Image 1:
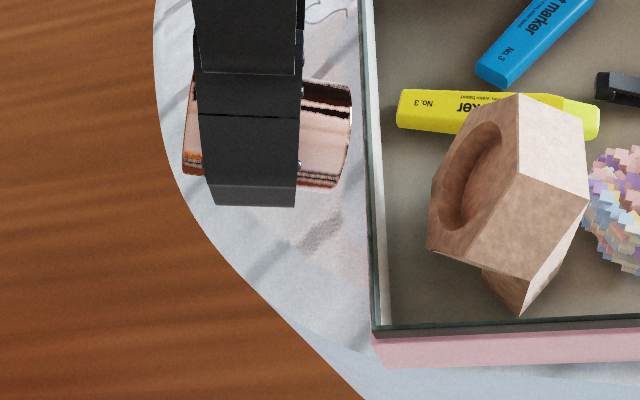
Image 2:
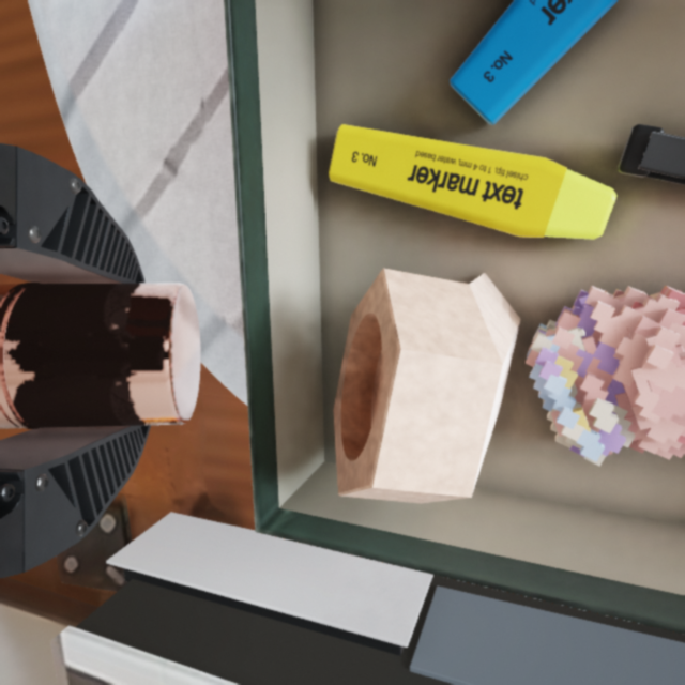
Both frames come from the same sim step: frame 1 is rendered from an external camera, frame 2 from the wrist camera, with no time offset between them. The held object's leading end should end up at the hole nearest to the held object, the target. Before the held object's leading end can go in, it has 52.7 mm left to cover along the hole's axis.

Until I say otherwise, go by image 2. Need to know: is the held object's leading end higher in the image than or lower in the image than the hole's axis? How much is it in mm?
Higher, 2.5 mm

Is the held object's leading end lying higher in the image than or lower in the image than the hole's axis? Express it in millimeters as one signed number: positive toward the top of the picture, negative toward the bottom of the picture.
2.5

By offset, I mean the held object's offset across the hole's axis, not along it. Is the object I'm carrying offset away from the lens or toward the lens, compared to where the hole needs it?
It's offset away from the lens.

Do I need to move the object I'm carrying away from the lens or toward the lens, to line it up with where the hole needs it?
I need to move it toward the lens.

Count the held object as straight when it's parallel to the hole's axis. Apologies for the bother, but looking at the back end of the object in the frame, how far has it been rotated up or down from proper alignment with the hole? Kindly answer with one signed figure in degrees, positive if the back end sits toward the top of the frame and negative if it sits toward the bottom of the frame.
-9°

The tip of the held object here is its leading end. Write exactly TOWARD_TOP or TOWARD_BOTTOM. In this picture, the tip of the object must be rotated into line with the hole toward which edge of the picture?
TOWARD_BOTTOM

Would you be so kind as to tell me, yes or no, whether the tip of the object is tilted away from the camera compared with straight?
No

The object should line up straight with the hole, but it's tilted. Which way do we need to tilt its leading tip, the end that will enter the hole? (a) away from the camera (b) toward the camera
a
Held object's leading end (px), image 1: (337, 139)
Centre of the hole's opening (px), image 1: (467, 176)
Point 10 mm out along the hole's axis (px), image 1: (445, 167)
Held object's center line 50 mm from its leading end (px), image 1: (208, 119)
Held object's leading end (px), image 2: (188, 353)
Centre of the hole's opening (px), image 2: (359, 385)
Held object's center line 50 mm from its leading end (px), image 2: (17, 355)
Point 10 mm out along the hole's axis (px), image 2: (327, 381)
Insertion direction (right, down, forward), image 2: [0.97, 0.15, 0.20]
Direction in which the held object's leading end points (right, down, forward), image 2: [1.00, -0.01, 0.07]
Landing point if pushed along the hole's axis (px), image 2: (354, 377)
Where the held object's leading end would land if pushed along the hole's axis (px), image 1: (456, 184)
